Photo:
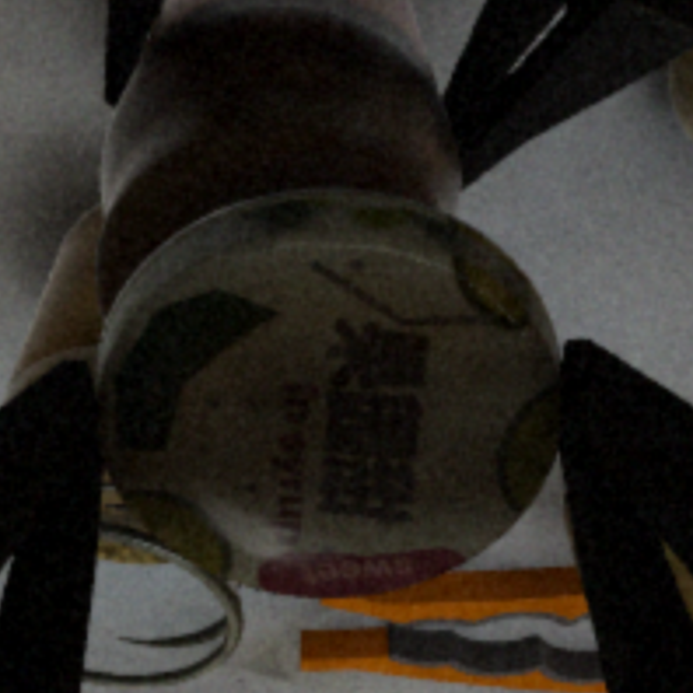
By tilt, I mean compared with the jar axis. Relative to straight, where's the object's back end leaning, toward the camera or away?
It's leaning toward the camera.
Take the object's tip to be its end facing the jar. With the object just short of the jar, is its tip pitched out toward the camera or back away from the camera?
Back away from the camera
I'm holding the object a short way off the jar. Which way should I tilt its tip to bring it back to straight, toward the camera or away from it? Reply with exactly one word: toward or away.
toward
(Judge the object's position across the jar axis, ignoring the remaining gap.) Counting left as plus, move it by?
7.3 mm
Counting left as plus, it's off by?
-7.3 mm
